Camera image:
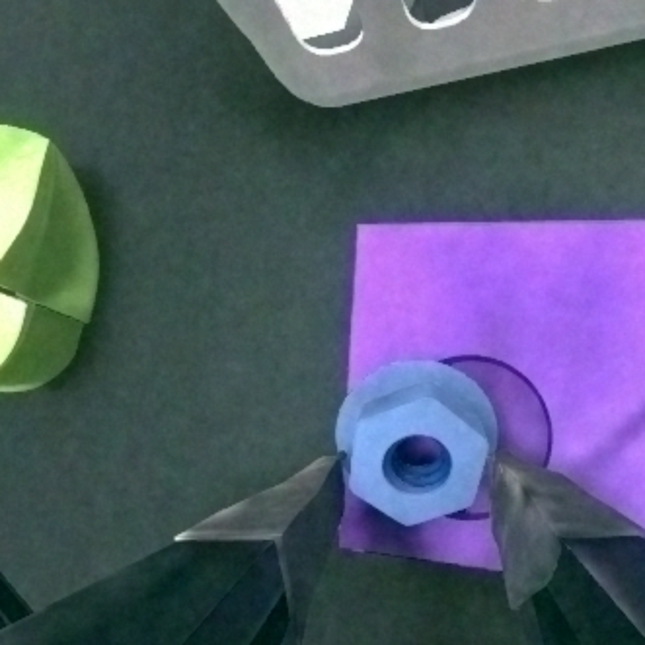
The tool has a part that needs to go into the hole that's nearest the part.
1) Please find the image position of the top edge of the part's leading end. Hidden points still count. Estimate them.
[417, 358]
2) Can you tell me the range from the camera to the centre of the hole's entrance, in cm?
8.5 cm
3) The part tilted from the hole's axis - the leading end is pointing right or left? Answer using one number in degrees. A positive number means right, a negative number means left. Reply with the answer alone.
-12
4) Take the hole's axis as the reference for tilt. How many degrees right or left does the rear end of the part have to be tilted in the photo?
12° left.
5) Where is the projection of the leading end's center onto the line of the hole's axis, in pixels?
[462, 439]
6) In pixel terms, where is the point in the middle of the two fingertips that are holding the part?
[415, 465]
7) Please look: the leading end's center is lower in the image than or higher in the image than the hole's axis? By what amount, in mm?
Higher, 0.2 mm
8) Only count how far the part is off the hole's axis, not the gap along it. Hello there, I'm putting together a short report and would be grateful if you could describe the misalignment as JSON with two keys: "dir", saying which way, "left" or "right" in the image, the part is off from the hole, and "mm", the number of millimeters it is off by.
{"dir": "left", "mm": 9.6}
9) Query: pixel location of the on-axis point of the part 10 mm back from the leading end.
[417, 461]
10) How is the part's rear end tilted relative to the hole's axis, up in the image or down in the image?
Down
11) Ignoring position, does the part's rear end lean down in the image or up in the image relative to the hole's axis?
Down
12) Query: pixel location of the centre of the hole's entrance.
[466, 438]
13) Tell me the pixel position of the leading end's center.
[417, 438]
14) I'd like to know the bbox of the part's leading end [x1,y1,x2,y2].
[337, 358, 495, 504]
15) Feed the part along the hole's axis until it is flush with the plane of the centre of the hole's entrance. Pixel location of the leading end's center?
[426, 437]
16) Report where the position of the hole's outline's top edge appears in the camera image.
[466, 354]
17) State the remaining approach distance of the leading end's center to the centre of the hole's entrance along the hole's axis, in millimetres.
Hard to tell from nearly end-on: roughly 1 to 12 mm. A look from the side would help.
